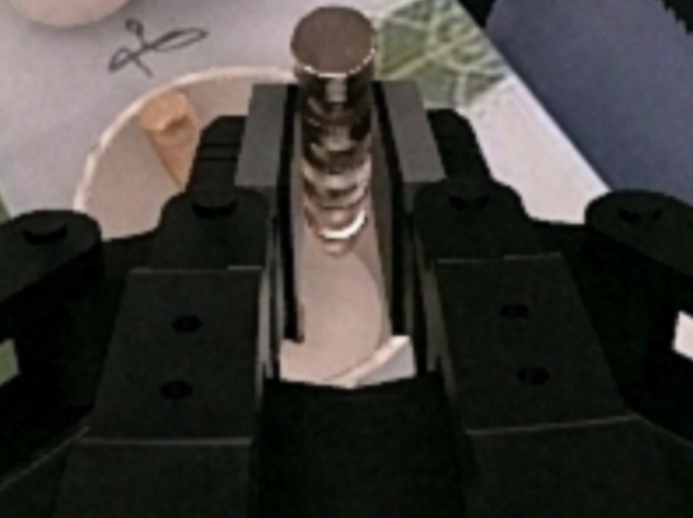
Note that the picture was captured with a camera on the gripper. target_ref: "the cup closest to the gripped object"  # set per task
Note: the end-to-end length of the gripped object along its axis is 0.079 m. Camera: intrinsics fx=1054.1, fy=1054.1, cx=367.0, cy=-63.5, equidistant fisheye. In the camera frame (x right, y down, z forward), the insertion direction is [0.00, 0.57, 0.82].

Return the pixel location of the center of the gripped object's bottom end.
(336, 240)
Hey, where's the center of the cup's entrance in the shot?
(250, 227)
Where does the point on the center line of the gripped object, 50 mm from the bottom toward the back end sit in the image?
(335, 133)
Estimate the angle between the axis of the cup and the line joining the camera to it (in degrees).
20°
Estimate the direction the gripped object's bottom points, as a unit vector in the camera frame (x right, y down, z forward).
[-0.02, 0.59, 0.81]
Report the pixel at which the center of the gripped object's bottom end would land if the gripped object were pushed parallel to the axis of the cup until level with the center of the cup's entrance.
(337, 248)
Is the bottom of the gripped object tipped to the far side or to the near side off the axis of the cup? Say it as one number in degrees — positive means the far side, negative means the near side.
-1
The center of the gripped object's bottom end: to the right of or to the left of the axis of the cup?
right
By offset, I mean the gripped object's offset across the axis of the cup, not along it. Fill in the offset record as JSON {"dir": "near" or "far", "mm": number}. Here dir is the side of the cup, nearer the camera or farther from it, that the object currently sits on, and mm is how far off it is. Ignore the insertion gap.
{"dir": "near", "mm": 8.0}
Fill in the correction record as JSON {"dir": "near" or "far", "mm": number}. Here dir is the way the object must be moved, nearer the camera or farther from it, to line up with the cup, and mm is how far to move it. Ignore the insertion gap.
{"dir": "far", "mm": 8.0}
